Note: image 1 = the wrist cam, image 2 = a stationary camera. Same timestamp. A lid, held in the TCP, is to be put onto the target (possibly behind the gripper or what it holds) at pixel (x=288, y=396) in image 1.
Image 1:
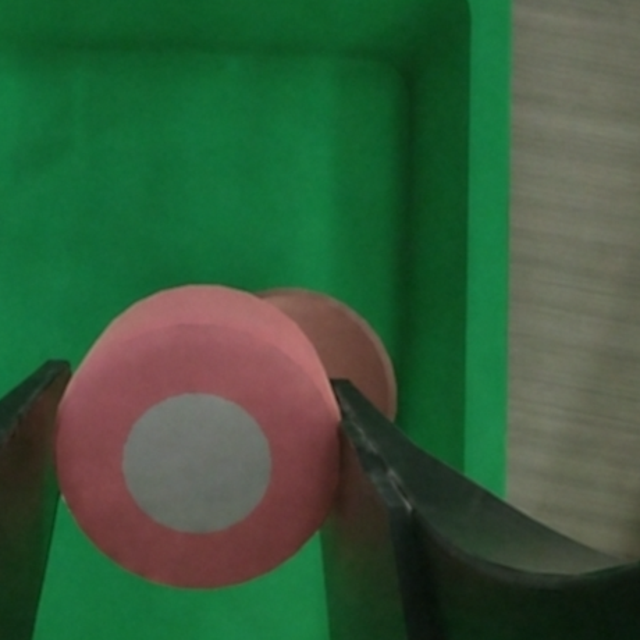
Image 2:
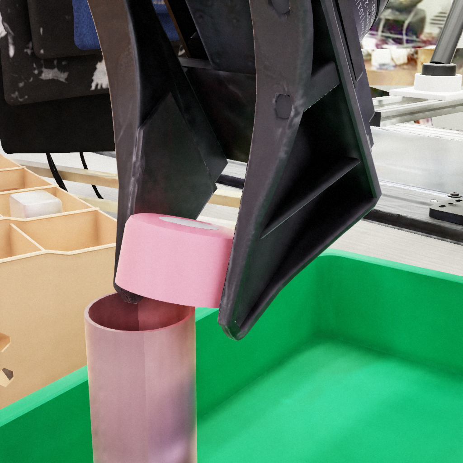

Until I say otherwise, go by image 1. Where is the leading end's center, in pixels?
(203, 408)
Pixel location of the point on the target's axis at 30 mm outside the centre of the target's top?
(308, 403)
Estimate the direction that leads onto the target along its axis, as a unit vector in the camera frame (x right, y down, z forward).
[-0.01, 0.07, 1.00]
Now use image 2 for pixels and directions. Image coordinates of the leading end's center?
(176, 291)
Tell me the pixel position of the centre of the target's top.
(140, 309)
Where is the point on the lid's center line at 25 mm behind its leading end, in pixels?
(189, 223)
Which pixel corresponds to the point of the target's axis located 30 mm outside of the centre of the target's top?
(137, 232)
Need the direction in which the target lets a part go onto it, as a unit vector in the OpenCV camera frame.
[0.00, 0.95, 0.30]
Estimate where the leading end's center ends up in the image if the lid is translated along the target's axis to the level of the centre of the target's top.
(176, 317)
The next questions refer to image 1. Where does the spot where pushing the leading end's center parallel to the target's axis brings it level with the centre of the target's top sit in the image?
(203, 405)
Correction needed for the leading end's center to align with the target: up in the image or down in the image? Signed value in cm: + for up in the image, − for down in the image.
0.18
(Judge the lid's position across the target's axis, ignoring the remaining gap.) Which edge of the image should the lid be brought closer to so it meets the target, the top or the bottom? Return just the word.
top
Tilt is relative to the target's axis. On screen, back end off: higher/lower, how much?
Lower, 16°
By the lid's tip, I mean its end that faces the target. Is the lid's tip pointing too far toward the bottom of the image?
No
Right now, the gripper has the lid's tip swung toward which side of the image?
Right
